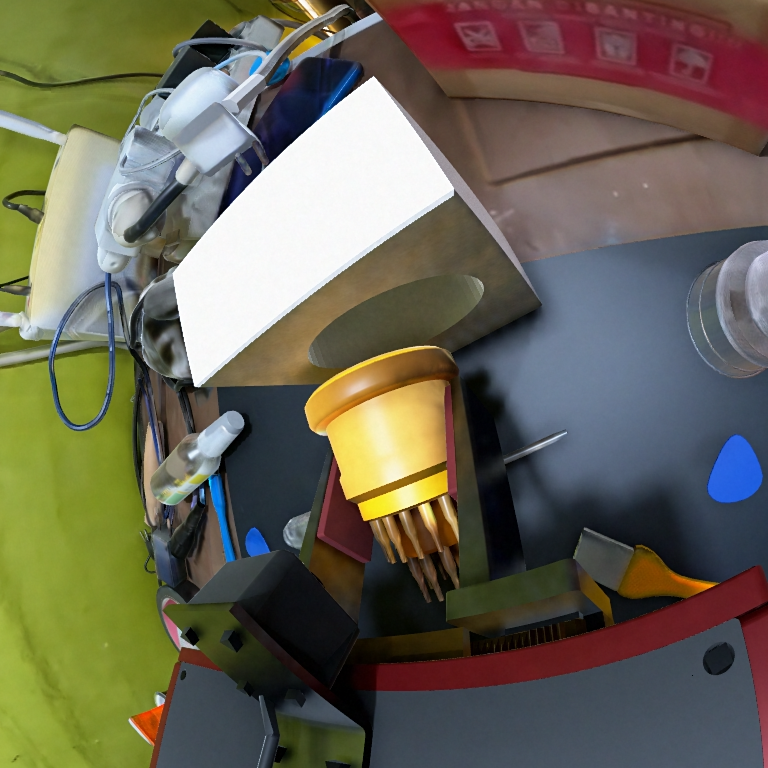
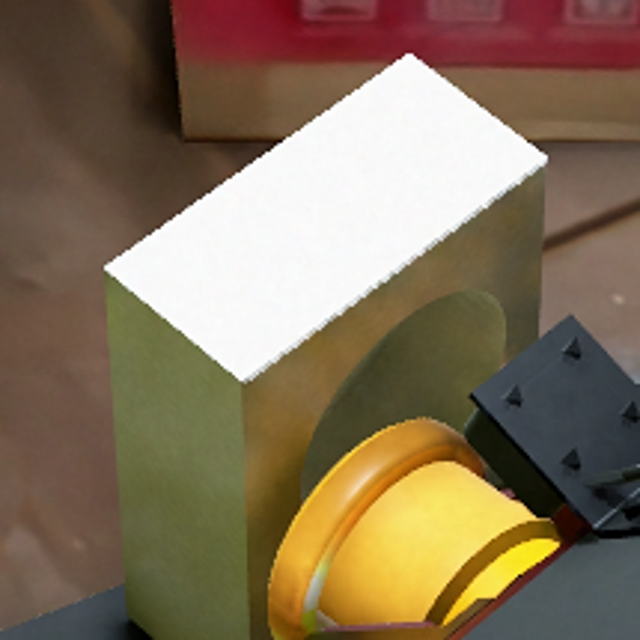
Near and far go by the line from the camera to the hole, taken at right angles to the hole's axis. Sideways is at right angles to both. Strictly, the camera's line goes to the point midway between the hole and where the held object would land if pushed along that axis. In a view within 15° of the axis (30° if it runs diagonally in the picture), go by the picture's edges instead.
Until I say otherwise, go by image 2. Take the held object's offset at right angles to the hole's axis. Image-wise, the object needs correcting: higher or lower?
Higher
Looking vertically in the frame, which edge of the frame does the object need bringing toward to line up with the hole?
The top edge
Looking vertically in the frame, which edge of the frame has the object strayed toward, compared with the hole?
The bottom edge
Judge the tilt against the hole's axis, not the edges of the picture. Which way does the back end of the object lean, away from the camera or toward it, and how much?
Toward the camera, 2 degrees.
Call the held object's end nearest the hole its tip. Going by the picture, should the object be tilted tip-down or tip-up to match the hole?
tip-up
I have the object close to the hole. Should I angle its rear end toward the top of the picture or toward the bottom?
Bottom
